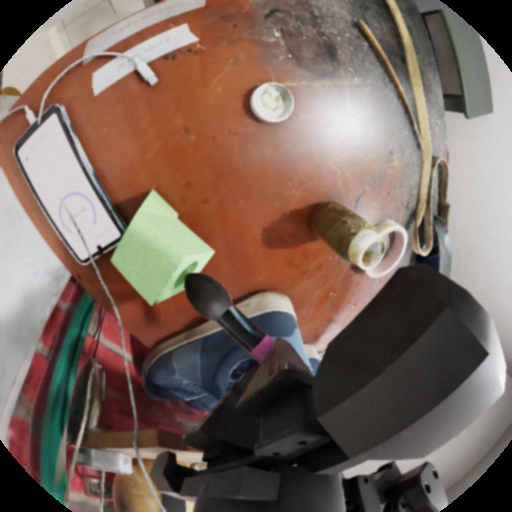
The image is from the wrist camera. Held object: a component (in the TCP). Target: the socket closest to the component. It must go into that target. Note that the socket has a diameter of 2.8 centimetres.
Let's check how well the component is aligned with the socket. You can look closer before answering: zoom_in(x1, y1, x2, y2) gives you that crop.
zoom_in(170, 220, 310, 360)
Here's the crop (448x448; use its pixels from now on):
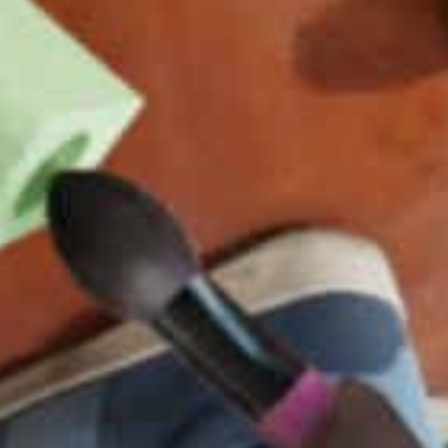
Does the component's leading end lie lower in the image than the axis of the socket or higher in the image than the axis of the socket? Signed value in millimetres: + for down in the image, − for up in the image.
-0.3
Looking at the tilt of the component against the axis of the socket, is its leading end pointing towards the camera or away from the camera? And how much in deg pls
Away, 9°
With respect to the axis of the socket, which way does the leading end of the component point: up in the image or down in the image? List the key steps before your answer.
Leading end at (56, 178)
50 mm back along its center line: (212, 333)
If it were straight, that would be at (222, 321)
The difference has a component of 14.9 px down in the image
At about 4.5 px/mm, that's 14.9 / 4.5 = 3.3 mm
Its tail end leans asin(3.3 / 50) = 4° that way, so its leading end points up in the image
=> Up
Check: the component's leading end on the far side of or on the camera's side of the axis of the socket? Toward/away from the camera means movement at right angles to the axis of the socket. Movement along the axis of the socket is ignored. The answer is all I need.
Camera's side
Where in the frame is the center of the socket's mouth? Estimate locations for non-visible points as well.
(51, 175)
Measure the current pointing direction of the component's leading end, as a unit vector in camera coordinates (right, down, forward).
[-0.74, -0.64, 0.21]
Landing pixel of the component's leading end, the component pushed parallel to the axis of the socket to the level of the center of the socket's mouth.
(44, 166)
